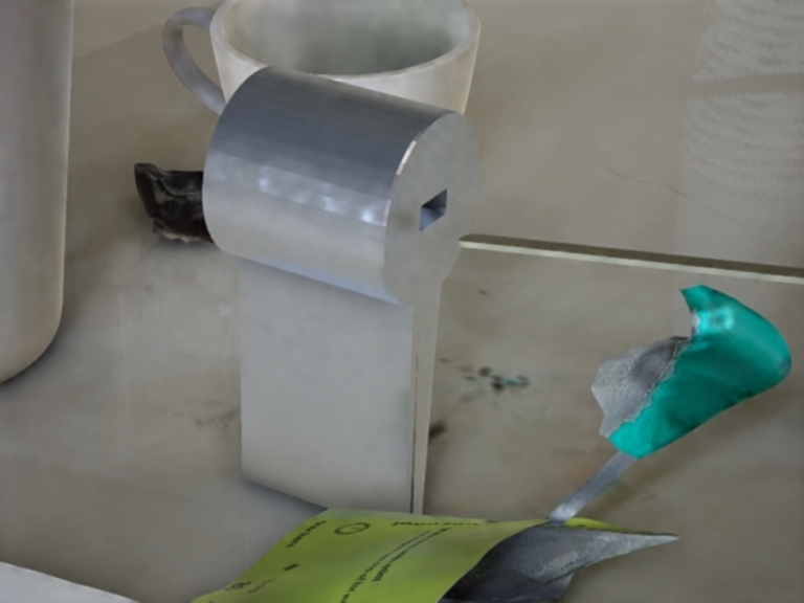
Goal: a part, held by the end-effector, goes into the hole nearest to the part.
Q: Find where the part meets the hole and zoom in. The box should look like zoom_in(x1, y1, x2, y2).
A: zoom_in(350, 150, 590, 390)
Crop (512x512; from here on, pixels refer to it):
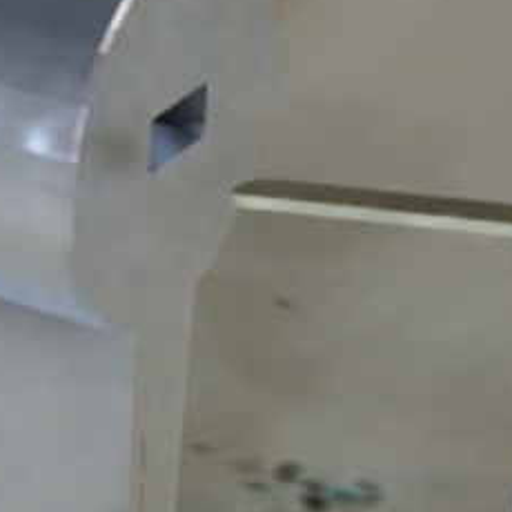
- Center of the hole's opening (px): (178, 128)
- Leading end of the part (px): (239, 191)
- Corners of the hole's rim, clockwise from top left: (151, 120), (207, 80), (204, 135), (148, 176)
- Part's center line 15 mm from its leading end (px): (393, 207)
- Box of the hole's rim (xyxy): [148, 80, 207, 176]
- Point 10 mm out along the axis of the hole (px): (281, 157)
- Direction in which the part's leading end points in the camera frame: [-0.85, -0.11, 0.51]
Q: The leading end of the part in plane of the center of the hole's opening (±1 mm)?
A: No
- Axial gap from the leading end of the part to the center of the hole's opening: 5.6 mm
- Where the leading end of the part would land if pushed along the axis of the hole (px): (182, 175)
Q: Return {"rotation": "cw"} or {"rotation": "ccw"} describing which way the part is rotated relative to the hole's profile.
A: {"rotation": "cw"}
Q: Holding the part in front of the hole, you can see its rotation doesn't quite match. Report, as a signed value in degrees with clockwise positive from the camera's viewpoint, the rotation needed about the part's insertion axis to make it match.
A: -8 degrees
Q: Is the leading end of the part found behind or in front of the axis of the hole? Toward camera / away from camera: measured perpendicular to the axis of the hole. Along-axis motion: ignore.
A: Behind
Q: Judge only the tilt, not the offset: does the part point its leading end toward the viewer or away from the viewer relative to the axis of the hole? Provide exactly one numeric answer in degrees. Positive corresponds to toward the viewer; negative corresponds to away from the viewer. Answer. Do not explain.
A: -6
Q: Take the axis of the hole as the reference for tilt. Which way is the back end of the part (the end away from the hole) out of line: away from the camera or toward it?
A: Toward it
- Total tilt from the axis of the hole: 10 degrees
